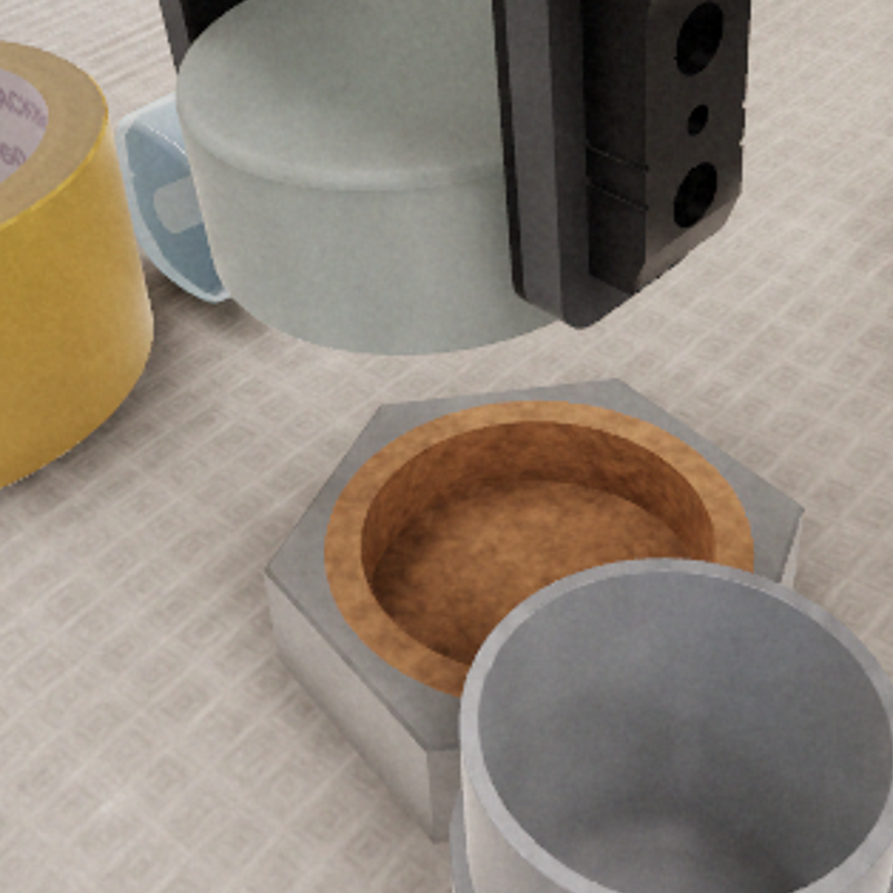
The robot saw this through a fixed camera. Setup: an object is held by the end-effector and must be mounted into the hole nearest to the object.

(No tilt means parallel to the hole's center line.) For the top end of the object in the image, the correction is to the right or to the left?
right
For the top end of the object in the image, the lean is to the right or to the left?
left
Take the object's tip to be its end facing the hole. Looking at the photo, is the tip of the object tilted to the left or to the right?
To the right.
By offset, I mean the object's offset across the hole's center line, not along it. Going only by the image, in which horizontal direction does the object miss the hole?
Leftward
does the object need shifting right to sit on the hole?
yes
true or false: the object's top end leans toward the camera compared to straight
true
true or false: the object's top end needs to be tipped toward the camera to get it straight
false
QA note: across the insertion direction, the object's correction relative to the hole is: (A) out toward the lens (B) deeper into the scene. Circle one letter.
B
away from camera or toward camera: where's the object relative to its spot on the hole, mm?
toward camera, 10.8 mm
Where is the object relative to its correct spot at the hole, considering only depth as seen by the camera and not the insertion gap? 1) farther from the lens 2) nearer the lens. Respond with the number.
2
